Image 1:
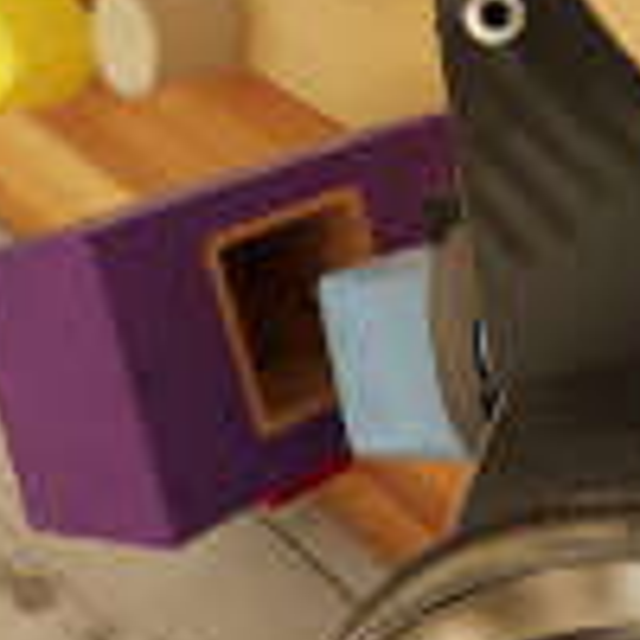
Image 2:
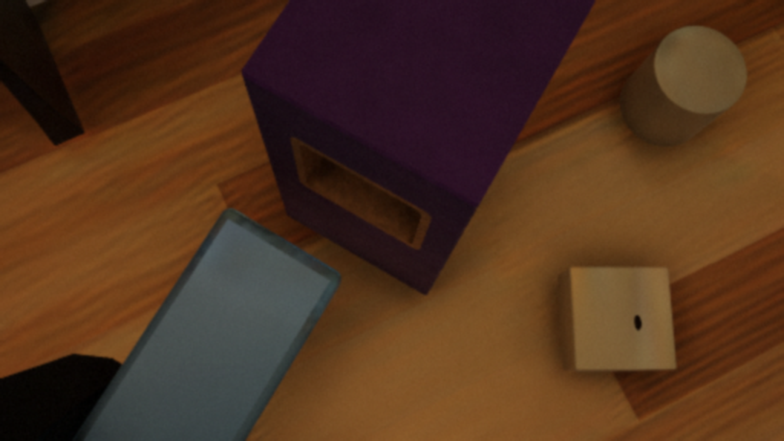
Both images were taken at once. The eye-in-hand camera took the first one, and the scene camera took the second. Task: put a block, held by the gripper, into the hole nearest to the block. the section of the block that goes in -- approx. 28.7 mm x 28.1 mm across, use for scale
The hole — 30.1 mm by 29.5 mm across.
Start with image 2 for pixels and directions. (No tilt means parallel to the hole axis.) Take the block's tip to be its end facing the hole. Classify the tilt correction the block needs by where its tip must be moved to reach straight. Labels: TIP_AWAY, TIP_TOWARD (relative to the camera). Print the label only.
TIP_AWAY

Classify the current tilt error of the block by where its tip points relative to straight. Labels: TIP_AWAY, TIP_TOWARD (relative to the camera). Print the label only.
TIP_TOWARD

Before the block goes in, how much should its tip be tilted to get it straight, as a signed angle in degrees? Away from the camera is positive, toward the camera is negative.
+3.3°

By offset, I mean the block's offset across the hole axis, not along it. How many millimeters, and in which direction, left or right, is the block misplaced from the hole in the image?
8 mm, left

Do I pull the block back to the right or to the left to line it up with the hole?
right

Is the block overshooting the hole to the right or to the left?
left
